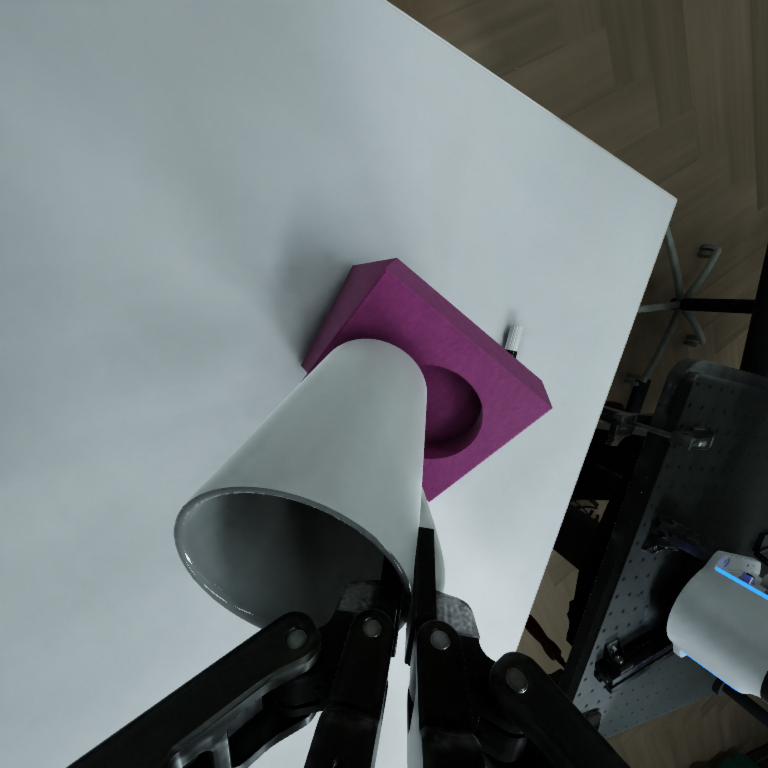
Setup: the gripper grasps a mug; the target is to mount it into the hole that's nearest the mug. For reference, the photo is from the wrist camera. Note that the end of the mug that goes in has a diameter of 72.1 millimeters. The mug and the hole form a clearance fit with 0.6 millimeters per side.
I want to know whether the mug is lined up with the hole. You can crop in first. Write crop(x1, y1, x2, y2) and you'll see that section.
crop(110, 170, 570, 630)
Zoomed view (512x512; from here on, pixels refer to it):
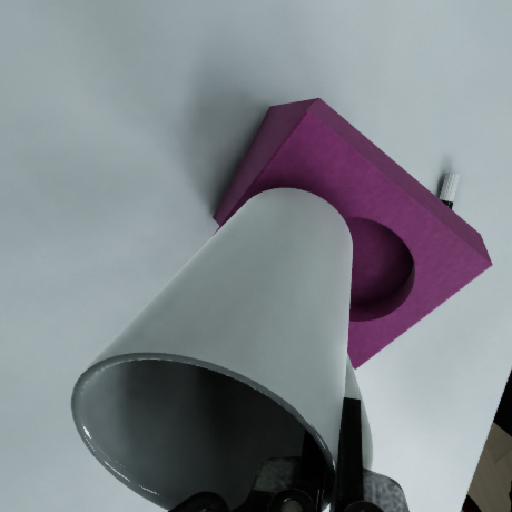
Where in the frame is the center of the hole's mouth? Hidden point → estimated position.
(351, 272)
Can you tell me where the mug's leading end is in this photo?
(291, 244)
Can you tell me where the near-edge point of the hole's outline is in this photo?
(372, 220)
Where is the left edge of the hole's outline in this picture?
(294, 252)
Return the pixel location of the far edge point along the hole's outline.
(334, 317)
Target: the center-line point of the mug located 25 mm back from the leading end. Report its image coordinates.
(280, 268)
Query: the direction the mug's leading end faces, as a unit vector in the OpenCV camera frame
[0.20, -0.49, 0.85]
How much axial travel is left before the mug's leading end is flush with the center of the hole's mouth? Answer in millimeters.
10.3 mm
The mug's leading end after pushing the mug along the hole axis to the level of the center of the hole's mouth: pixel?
(295, 236)
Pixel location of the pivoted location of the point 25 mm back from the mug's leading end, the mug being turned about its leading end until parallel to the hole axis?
(280, 266)
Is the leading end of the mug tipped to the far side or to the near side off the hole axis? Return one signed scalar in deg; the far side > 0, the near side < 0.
-2
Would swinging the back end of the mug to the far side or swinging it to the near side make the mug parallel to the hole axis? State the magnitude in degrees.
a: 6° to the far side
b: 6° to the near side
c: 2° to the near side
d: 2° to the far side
c
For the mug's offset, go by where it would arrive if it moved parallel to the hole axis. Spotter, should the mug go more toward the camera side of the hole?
No
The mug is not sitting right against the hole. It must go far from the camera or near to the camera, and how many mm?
Far from the camera, by 11.4 mm.
